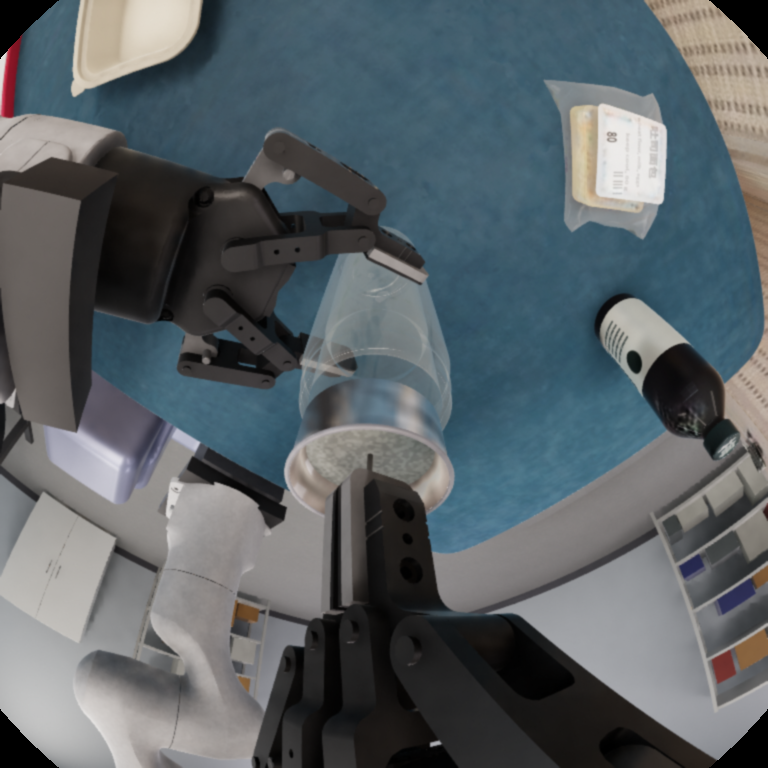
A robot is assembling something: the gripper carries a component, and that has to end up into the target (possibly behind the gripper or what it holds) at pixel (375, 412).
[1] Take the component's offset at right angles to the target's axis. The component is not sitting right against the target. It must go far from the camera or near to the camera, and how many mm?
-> Far from the camera, by 7.9 mm.
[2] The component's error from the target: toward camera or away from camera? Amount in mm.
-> Toward camera, 7.9 mm.
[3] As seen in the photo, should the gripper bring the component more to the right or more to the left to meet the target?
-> It should bring it more to the right.
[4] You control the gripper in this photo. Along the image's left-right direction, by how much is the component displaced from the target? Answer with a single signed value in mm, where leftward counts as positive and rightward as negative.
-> +1.3 mm
